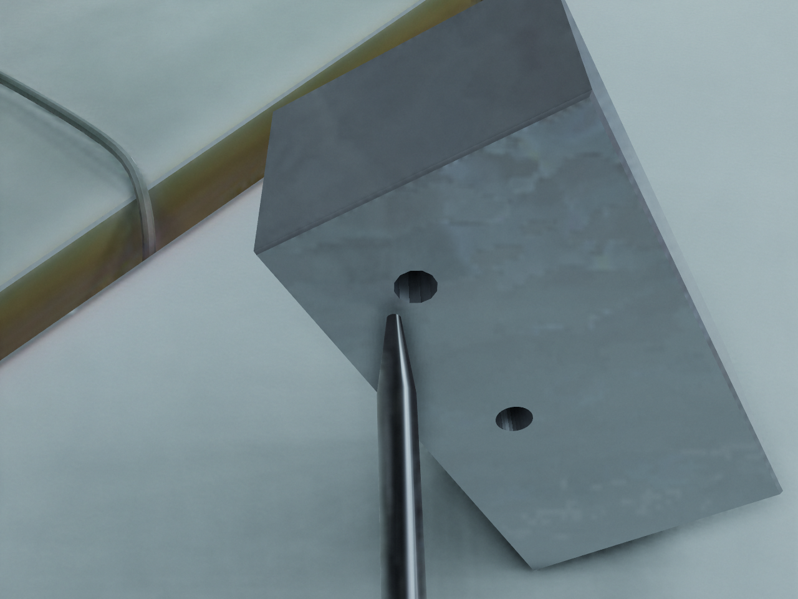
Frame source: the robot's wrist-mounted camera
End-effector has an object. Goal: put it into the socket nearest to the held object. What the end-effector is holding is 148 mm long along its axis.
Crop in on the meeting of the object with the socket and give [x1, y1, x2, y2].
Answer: [290, 260, 620, 590]
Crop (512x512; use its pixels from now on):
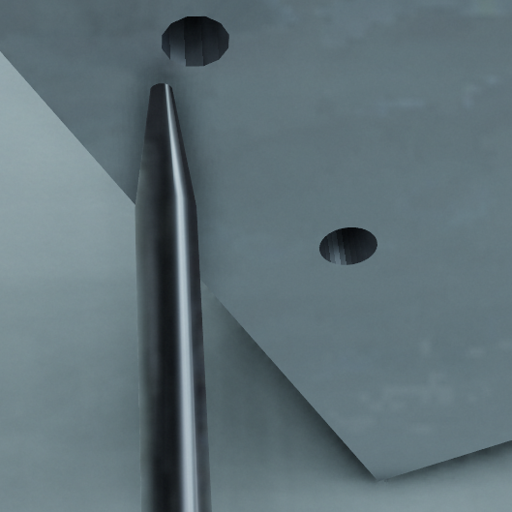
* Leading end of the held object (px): (161, 89)
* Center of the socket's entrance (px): (195, 41)
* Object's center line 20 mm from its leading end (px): (169, 317)
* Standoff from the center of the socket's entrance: 1.4 mm
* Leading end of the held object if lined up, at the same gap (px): (196, 53)
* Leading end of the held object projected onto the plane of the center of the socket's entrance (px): (160, 78)

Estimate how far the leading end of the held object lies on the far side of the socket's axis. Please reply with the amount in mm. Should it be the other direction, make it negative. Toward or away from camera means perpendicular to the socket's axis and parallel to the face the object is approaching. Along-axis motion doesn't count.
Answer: 3.8

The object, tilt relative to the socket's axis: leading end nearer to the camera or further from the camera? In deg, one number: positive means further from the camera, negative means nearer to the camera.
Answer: -11

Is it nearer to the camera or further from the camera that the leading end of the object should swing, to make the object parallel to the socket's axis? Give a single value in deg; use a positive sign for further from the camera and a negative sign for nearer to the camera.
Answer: 11

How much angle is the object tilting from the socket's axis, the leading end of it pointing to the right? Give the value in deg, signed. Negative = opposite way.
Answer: 0

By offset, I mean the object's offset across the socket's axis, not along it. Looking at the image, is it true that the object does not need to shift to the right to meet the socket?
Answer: No
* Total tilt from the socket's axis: 11 degrees
